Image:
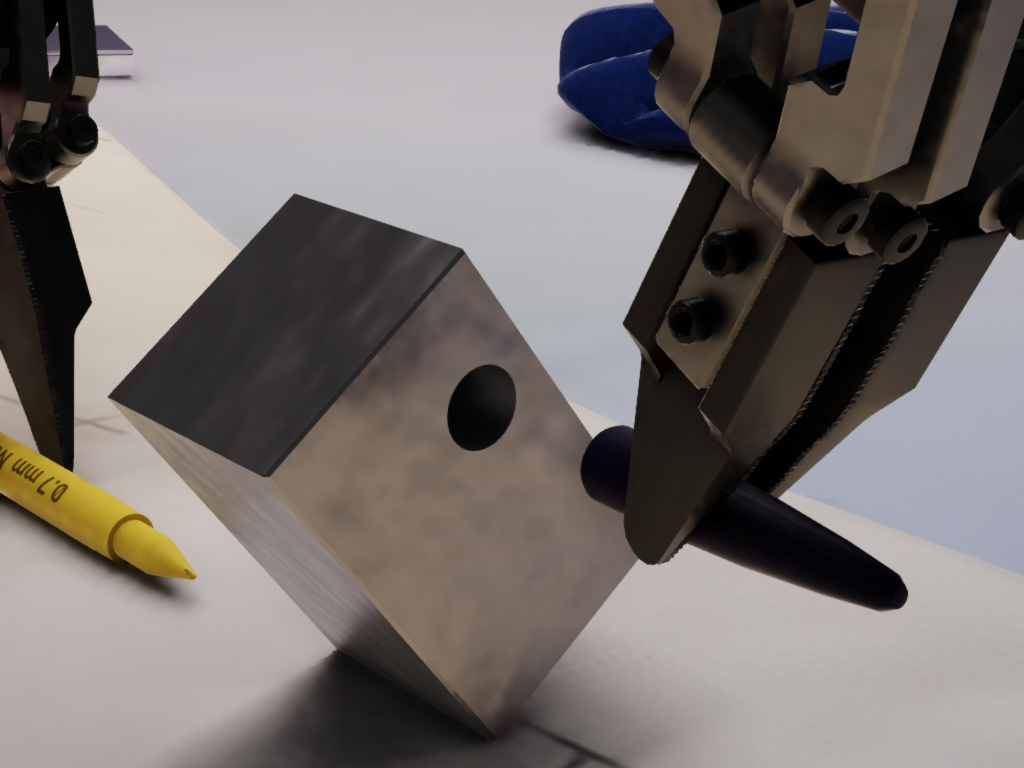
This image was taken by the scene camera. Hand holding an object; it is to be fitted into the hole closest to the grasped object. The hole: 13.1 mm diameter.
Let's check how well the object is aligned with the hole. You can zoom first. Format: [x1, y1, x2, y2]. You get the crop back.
[290, 158, 900, 768]
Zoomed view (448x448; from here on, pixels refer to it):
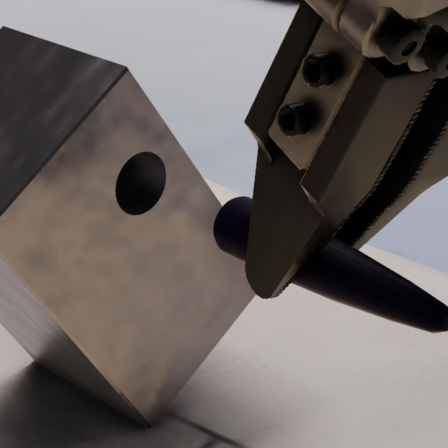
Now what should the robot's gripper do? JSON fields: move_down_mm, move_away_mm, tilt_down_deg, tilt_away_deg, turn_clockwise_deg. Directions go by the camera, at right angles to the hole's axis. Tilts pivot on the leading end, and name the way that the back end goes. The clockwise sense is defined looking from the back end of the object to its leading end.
{"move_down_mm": -0.2, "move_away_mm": 0.1, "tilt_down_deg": -2, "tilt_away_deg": 1, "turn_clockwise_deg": 0}
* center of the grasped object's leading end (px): (233, 223)
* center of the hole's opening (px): (141, 183)
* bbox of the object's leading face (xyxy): [211, 194, 255, 251]
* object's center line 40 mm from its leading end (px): (393, 297)
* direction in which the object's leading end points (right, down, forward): [-0.63, -0.28, 0.73]
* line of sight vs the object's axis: 47 degrees
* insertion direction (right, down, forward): [-0.65, -0.26, 0.72]
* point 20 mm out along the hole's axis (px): (208, 211)
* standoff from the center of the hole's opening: 27.1 mm
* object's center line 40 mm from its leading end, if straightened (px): (398, 291)
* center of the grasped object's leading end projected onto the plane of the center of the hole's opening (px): (140, 184)
